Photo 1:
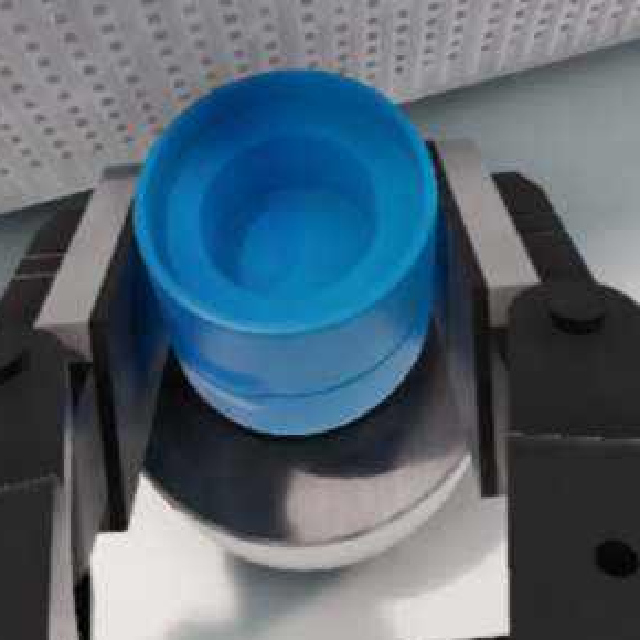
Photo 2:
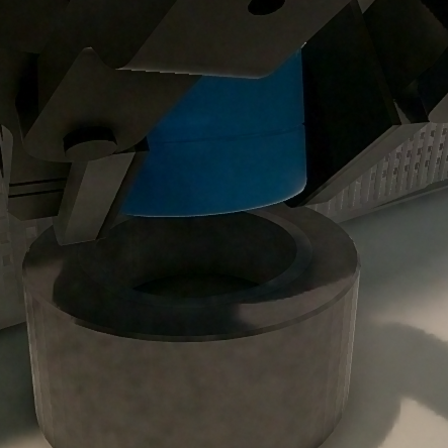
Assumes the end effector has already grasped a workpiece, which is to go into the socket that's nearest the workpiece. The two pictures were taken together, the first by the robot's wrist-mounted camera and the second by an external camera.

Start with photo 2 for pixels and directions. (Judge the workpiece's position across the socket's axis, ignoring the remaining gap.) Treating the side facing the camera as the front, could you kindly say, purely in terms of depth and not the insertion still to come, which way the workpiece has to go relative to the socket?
Toward the back
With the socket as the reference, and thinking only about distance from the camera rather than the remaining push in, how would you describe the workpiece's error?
Closer to the camera than the target
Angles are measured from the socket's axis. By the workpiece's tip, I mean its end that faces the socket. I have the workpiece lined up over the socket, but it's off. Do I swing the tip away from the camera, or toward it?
Away from the camera.
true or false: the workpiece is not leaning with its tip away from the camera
true
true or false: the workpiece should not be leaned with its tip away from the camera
false
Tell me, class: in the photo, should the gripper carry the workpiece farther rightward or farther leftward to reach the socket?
It should carry it farther leftward.
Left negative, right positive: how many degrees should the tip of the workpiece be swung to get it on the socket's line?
-5.4°
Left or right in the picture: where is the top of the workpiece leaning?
Left
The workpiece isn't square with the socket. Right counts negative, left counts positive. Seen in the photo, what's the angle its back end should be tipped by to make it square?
-5.4°
